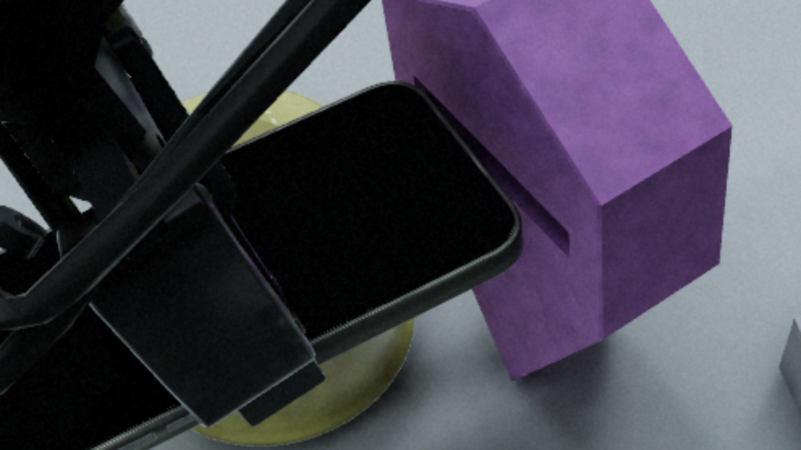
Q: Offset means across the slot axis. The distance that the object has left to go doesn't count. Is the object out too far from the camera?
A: No
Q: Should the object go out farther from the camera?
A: Yes
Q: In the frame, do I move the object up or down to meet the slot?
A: down
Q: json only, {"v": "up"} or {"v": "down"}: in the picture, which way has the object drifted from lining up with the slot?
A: {"v": "up"}
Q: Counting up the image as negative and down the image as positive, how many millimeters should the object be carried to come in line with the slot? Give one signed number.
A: +3.6 mm
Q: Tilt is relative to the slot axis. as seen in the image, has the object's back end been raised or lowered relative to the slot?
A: it's been raised.
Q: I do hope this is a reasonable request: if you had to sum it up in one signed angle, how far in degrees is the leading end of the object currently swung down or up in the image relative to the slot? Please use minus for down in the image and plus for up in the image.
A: -5°
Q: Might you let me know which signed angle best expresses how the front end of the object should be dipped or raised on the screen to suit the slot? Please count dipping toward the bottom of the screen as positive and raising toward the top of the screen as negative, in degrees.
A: -5°
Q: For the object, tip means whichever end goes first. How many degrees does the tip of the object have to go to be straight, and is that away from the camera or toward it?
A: 3°, away from the camera
